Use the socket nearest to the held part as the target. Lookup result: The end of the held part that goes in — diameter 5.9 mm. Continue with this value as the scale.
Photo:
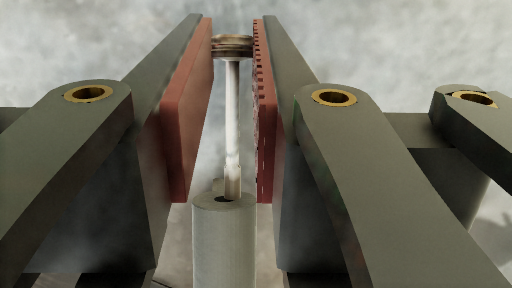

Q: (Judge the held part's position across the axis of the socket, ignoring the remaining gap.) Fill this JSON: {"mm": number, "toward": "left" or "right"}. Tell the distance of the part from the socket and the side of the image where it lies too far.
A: {"mm": 2.8, "toward": "right"}

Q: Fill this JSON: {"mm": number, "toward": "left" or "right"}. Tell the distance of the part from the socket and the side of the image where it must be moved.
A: {"mm": 2.8, "toward": "left"}

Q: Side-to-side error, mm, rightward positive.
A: 2.8 mm

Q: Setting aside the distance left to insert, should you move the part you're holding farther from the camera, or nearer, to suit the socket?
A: Farther
